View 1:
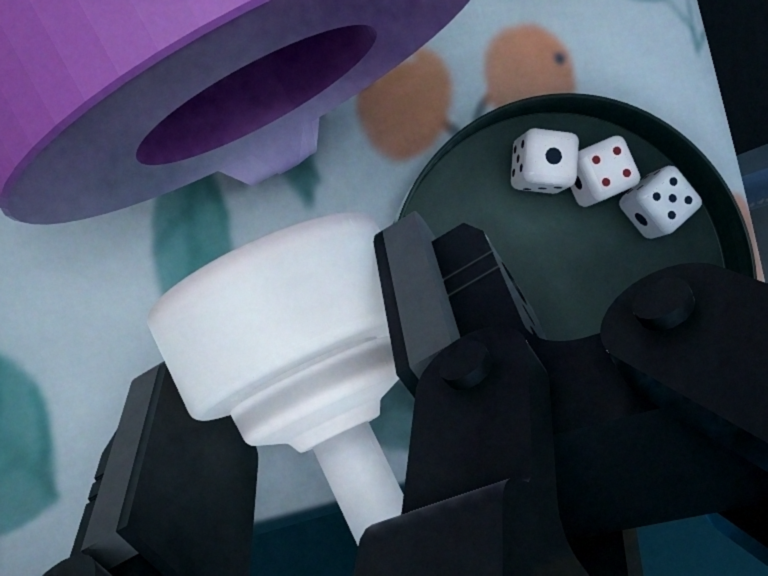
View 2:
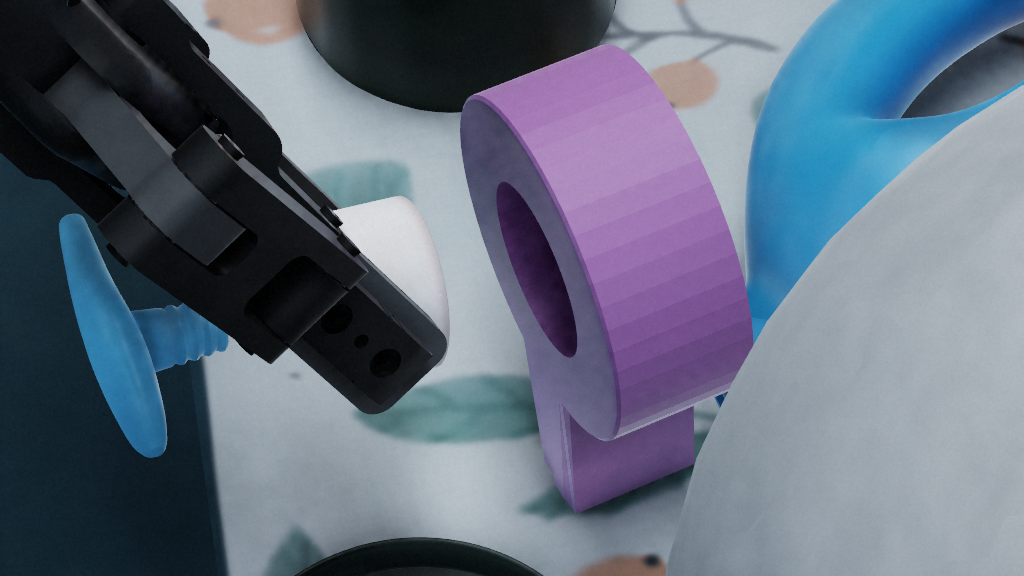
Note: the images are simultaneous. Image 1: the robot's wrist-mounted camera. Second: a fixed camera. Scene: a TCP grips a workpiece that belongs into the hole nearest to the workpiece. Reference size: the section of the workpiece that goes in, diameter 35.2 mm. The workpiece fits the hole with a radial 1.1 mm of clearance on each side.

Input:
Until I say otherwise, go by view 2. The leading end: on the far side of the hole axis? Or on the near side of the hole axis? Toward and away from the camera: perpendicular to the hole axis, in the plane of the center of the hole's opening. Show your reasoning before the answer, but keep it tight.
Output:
View 2: leading end at [418, 281], hole at [536, 269]
View 1: leading end at [262, 271], hole at [258, 98]
Let g be the gap along the axis, d the offset away from view 2's camera, and s the offset downward in view 2
s ≈ -6.6 mm
In view 2 it looks 22.7 mm out along the axis: 0.97 g + 0.23 d = 22.7
In view 1 it looks -11.4 mm across the axis (right is positive): -0.65 d + 0.76 s = -11.4
Solving: g = 21.1 mm, d = 9.8 mm
So: Far side

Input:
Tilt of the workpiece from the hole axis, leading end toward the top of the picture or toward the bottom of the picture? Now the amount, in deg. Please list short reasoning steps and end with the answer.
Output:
Leading end at [418, 281]
50 mm back along its center line: [179, 335]
If it were straight, that would be at [186, 374]
The difference has a component of 38.2 px toward the top of the picture
At about 5.1 px/mm, that's 38.2 / 5.1 = 7.5 mm
Its back end leans asin(7.5 / 50) = 9° that way, so its leading end points toward the bottom of the picture
So: 9° down

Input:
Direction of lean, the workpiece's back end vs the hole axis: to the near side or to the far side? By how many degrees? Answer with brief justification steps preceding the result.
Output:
If it were straight, the workpiece would be seen about 79° from end-on
It's seen about 72° from end-on
Its back end leans 79 - 72 = 7° to the near side, so its leading end points to the far side
So: 7° to the near side
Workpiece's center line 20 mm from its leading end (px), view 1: [323, 397]
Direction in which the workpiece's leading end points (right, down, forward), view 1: [-0.44, -0.88, 0.16]
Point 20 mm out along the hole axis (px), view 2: [444, 306]
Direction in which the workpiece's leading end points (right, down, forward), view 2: [0.92, -0.21, 0.33]
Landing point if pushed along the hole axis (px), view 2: [513, 243]
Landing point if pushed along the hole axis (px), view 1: [191, 141]

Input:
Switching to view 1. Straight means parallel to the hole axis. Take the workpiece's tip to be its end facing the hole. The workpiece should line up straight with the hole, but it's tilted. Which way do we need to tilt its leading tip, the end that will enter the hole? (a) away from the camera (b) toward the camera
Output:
b

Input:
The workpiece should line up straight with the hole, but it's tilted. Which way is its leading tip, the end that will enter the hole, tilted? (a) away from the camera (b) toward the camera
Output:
a
